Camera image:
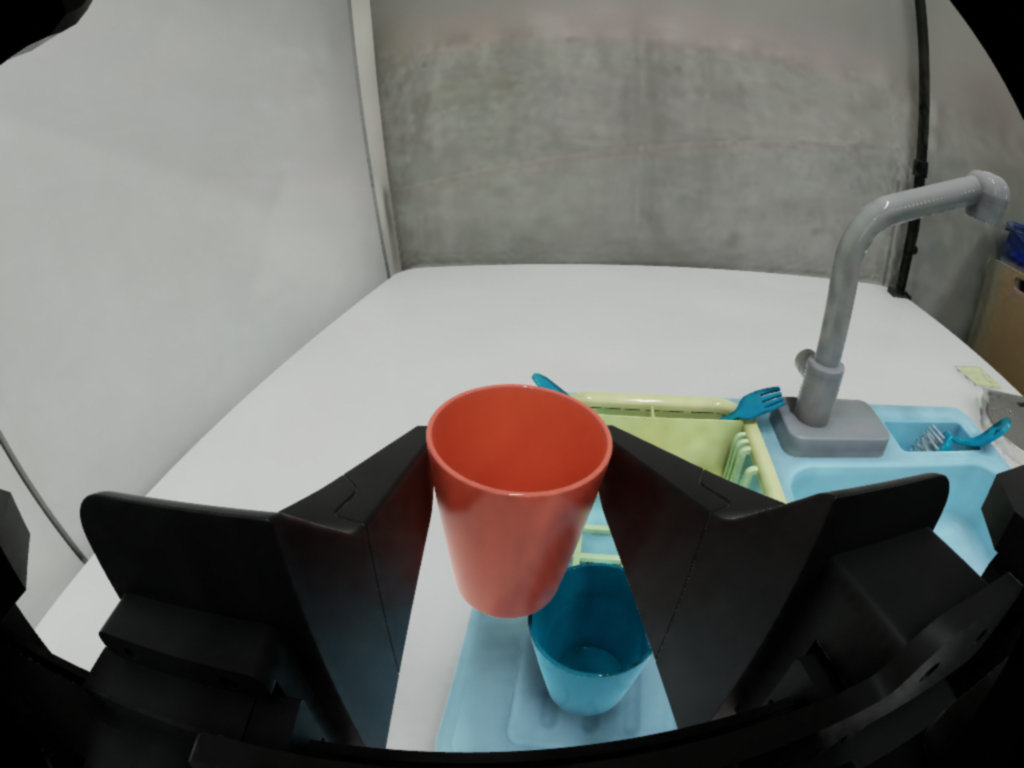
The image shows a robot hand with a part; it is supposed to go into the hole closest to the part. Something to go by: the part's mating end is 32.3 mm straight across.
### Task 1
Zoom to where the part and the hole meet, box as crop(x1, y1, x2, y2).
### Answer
crop(330, 358, 740, 768)
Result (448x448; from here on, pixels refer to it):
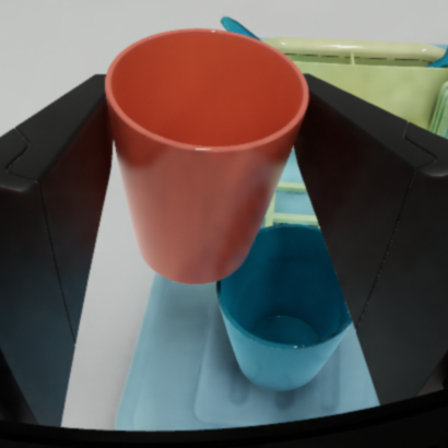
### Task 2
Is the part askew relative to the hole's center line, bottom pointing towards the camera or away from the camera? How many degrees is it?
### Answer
towards, 1°
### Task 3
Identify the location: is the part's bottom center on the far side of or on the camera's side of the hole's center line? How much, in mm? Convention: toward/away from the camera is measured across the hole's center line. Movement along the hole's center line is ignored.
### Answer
far side, 8.9 mm
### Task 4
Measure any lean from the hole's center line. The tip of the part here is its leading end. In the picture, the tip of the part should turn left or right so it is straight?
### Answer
right
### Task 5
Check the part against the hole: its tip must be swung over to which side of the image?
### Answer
Right
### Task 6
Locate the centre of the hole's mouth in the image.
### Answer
[291, 281]
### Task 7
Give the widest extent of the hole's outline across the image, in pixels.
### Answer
140 px
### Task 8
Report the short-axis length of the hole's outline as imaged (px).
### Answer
116 px
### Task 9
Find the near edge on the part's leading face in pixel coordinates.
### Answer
[190, 286]
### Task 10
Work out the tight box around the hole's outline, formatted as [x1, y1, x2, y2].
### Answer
[221, 226, 361, 342]
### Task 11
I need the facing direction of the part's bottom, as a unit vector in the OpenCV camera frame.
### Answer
[-0.06, 0.86, 0.50]
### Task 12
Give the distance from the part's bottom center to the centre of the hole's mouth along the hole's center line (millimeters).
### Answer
10.1 mm
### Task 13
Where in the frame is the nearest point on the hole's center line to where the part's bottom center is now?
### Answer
[294, 262]
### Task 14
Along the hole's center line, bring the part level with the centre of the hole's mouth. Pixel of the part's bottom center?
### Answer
[196, 257]
